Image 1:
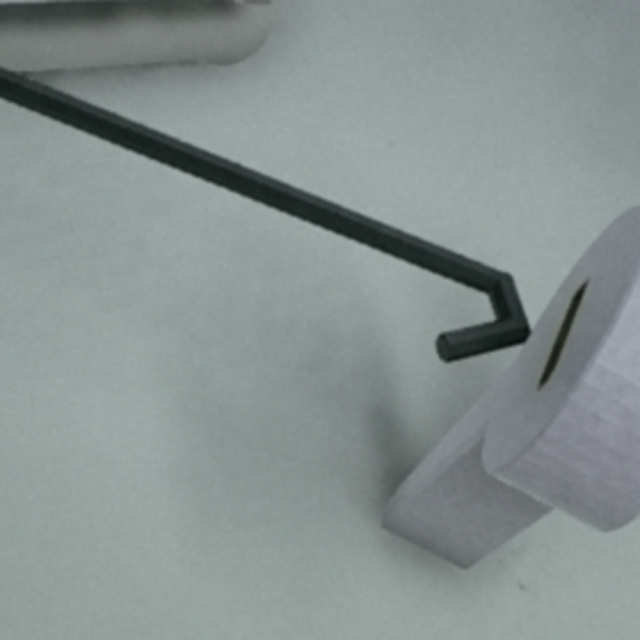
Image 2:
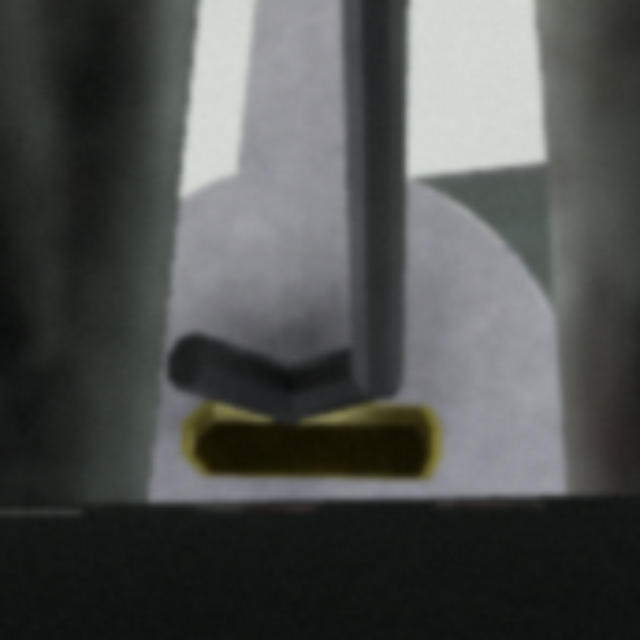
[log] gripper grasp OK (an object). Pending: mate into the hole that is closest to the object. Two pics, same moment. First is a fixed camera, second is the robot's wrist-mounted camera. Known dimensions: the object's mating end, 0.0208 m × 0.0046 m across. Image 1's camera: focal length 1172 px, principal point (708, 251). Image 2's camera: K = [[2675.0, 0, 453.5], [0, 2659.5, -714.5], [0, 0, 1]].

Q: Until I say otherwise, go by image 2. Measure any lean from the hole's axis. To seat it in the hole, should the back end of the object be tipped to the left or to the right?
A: right
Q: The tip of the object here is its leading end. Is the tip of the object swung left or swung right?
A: It's swung right.
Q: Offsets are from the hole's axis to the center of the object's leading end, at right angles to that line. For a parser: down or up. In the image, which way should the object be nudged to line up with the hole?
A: down
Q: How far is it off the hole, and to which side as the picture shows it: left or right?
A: 2 mm to the left
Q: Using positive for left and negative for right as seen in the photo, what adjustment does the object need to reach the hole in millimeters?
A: -2 mm
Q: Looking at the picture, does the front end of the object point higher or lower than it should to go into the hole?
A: lower
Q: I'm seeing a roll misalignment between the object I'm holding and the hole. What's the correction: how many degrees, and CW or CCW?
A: 3° CW
